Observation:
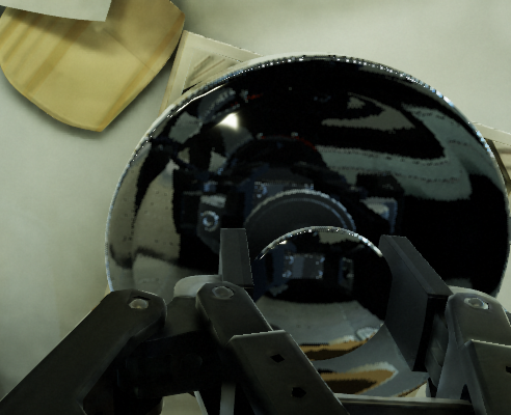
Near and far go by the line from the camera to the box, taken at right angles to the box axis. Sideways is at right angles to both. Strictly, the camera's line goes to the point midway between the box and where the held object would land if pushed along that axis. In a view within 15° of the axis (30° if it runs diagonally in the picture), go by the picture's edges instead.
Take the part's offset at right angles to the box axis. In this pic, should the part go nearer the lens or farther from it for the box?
Farther

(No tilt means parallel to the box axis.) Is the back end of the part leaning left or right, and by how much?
Left, 4°
